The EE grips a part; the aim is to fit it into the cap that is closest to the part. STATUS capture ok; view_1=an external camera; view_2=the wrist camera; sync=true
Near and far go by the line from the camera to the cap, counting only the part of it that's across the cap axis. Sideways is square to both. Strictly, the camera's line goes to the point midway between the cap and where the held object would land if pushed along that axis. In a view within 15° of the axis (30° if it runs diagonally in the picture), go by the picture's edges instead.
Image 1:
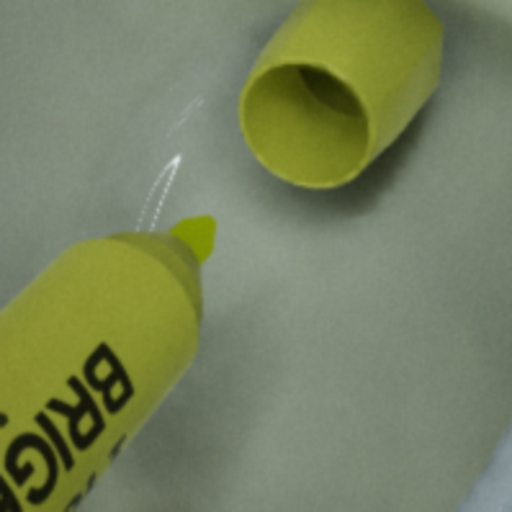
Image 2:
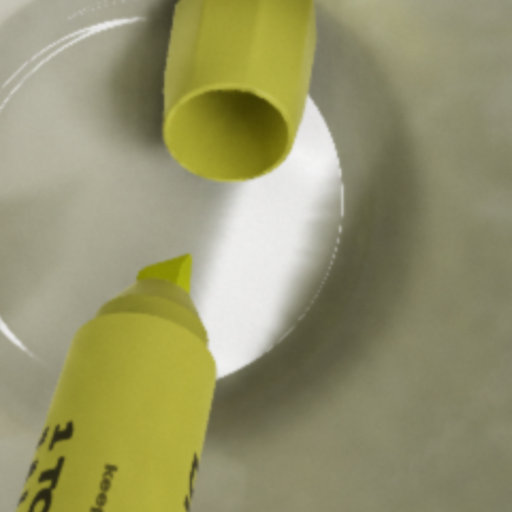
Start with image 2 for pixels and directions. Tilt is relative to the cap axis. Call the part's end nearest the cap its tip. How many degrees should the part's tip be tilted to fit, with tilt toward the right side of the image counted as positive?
-3°
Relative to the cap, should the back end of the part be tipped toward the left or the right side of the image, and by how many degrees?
Toward the right side, 3 degrees
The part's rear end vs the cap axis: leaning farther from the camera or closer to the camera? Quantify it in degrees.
1 degree closer
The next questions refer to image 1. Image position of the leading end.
[202, 227]
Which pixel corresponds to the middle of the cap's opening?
[305, 124]
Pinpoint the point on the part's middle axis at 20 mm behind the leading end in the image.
[103, 334]
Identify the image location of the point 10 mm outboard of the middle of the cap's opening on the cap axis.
[272, 166]
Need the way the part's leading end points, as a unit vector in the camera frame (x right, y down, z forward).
[0.40, -0.39, 0.83]
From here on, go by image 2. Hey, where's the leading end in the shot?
[175, 256]
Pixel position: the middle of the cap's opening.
[227, 135]
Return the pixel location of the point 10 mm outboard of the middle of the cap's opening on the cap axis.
[218, 192]
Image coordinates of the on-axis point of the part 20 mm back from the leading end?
[139, 391]
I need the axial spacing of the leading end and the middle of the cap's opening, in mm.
21.2
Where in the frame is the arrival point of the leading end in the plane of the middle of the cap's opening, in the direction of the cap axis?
[197, 132]
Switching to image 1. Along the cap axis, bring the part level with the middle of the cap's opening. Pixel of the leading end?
[277, 133]
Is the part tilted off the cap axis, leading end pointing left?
no
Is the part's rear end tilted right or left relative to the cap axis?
left
